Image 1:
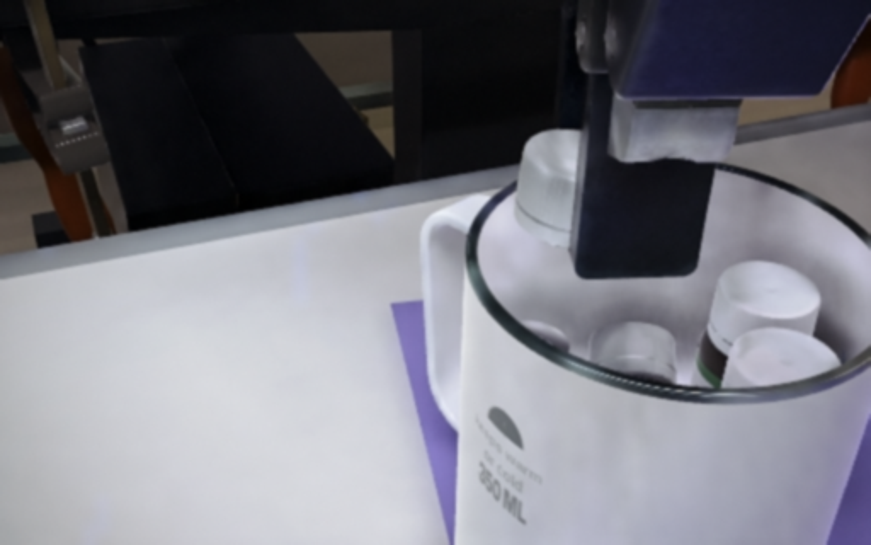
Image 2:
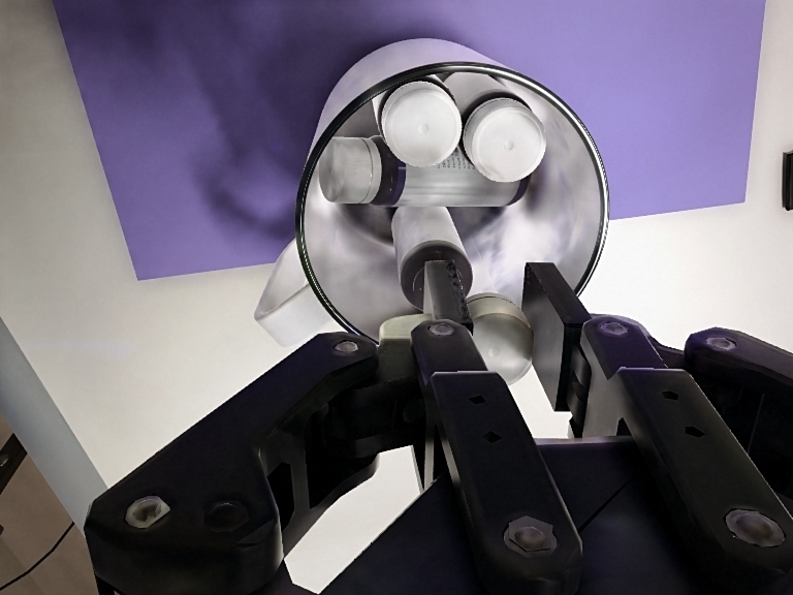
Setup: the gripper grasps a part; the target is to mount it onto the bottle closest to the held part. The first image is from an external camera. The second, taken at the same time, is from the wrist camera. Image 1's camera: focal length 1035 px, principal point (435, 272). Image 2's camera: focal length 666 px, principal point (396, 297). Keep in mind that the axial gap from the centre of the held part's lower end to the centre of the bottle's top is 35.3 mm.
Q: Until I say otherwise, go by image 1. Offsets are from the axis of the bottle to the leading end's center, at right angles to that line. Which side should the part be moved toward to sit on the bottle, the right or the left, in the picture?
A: left
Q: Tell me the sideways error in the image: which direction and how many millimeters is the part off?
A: Right, 6 mm
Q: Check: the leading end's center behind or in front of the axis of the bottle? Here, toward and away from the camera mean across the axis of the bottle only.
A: In front
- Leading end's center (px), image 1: (572, 219)
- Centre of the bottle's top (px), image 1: (530, 344)
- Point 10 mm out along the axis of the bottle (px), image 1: (534, 305)
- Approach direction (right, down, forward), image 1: [-0.02, 0.82, 0.57]
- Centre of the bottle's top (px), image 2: (439, 291)
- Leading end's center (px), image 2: (485, 330)
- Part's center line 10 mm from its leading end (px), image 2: (492, 346)
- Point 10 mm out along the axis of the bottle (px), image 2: (443, 304)
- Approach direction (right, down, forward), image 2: [-0.05, -0.41, 0.91]
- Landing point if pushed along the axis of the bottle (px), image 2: (465, 278)
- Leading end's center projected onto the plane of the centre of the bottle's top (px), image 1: (556, 368)
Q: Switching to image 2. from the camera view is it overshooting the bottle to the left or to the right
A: to the right
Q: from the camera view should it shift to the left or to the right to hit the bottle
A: to the left
